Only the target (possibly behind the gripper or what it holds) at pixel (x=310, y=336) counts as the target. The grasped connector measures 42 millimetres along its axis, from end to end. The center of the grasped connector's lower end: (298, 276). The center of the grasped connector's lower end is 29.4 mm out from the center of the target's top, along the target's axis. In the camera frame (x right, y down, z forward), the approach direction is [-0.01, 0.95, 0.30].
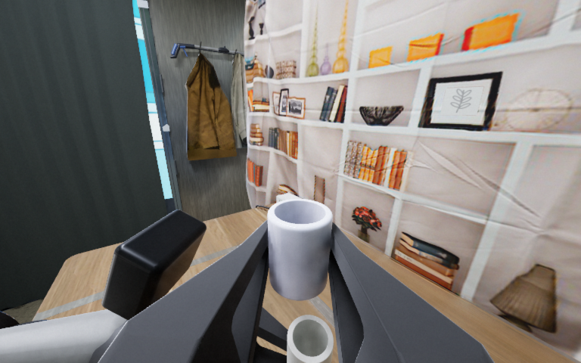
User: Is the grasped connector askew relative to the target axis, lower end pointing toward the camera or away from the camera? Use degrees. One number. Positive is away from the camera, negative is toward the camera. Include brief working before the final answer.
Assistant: Lower end at (298, 276)
30 mm back along its center line: (299, 231)
If it were straight, that would be at (299, 230)
The difference has a component of 0.4 px toward the camera
At about 1.01 px/mm, that's 0.4 / 1.01 = 0.4 mm
Its rear end leans asin(0.4 / 30) = 1° that way, so its lower end points away from the camera
So: 1
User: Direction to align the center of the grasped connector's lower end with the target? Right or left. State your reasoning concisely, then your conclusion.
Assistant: Lower end at (298, 276), target at (310, 336)
Gap along the axis ≈ 29.4 mm
Pushed straight on, it lands at (297, 314)
Its miss has a component of 14.1 px left
Scale that way ≈ 1.7 px/mm
Offset = 14.1 / 1.7 = 8.3 mm
So: right
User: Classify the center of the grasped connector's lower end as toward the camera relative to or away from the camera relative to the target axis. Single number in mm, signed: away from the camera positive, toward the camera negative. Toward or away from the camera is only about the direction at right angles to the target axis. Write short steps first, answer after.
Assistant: Lower end at (298, 276), target at (310, 336)
Gap along the axis ≈ 29.4 mm
Pushed straight on, it lands at (297, 314)
Its miss has a component of 20.2 px away from the camera
Scale that way ≈ 1.66 px/mm
Offset = 20.2 / 1.66 = 12.2 mm
So: 12.2
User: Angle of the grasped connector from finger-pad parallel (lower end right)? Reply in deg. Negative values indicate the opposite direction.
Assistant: 0
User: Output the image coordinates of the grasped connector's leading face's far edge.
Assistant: (299, 257)
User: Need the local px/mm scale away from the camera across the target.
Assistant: 1.9
